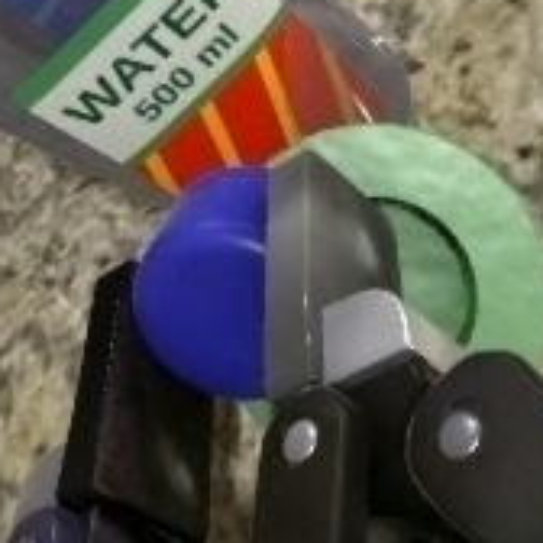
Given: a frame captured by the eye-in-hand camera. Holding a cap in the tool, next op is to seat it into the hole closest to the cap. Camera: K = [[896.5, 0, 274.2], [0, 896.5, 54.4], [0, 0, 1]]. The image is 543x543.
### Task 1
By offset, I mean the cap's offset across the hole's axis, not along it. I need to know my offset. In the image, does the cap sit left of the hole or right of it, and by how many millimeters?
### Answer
Left of it, 19 mm
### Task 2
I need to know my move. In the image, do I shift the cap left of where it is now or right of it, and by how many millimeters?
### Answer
Right of it, 19 mm
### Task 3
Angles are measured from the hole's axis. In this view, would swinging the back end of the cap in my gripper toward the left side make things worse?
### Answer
Yes
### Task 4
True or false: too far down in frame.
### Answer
False
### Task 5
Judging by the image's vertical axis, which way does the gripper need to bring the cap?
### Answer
Down
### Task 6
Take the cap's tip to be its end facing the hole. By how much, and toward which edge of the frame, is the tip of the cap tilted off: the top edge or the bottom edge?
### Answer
26.2° toward the top edge
